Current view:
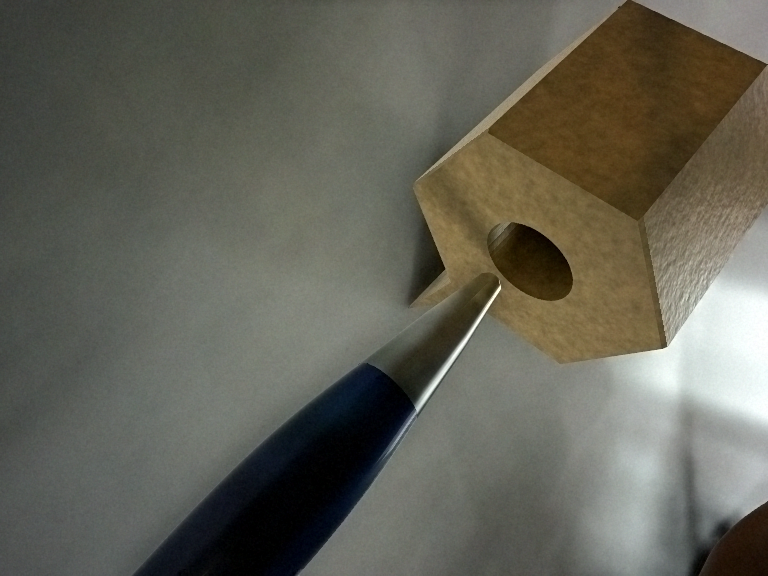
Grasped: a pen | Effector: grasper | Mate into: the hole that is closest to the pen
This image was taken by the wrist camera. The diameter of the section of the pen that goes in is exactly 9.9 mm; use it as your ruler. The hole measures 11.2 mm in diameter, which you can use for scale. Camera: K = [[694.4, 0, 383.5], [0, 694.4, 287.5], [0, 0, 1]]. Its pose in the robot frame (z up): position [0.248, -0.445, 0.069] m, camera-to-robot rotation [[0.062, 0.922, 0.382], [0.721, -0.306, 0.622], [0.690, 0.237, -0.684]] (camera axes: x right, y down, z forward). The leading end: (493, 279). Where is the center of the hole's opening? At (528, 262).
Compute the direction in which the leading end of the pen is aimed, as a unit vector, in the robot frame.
[-0.38, 0.92, 0.04]
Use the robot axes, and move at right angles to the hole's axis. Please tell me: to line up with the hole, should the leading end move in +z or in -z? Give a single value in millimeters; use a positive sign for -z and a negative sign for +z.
-4
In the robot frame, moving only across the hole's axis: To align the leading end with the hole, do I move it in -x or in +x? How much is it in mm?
2 mm -x
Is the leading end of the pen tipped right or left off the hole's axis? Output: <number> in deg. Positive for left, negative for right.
-1
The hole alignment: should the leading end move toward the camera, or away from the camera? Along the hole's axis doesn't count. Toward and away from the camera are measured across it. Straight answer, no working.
Toward
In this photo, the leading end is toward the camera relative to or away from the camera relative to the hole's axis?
Away
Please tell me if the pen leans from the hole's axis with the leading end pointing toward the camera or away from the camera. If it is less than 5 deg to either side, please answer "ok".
ok
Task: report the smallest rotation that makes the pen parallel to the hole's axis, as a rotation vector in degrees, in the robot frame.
[-2, -1, 0]
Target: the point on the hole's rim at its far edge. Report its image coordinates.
(509, 282)
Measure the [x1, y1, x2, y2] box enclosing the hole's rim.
[487, 222, 572, 300]
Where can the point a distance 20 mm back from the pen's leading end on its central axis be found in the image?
(378, 398)
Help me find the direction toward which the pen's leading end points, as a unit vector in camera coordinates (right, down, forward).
[0.67, -0.62, 0.41]
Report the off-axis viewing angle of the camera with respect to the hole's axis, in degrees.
55
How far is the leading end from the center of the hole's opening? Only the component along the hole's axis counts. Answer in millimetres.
2 mm
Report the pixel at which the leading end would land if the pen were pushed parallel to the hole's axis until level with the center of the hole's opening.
(504, 267)
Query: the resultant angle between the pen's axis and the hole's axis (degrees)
2
